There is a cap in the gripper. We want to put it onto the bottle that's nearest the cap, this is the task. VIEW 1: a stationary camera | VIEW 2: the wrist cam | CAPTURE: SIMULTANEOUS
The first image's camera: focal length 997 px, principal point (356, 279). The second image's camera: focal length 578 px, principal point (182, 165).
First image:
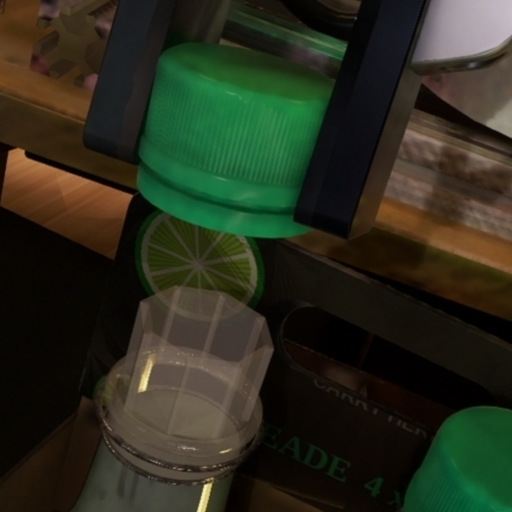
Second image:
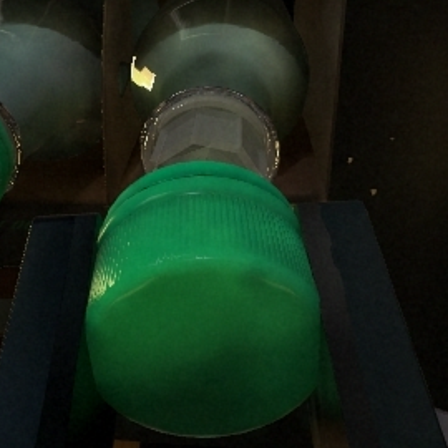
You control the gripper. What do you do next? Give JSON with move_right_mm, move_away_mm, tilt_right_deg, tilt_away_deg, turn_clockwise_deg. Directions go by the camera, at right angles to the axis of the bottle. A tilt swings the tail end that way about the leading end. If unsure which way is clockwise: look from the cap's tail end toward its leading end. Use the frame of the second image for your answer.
{"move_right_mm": -0.4, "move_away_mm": 4.3, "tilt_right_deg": -6, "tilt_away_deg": -4, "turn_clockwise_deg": 0}
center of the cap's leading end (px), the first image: (229, 199)
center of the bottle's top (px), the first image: (207, 325)
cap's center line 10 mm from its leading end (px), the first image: (244, 129)
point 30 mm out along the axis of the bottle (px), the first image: (260, 147)
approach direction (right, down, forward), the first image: [-0.31, 0.83, 0.47]
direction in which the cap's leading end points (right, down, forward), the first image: [-0.25, 0.89, 0.38]
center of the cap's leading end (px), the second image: (200, 247)
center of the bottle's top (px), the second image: (204, 194)
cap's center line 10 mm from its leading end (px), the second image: (203, 302)
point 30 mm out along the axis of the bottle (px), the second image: (189, 310)
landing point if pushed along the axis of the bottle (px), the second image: (209, 171)
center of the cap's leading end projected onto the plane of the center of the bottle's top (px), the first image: (189, 334)
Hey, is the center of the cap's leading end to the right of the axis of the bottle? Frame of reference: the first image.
no
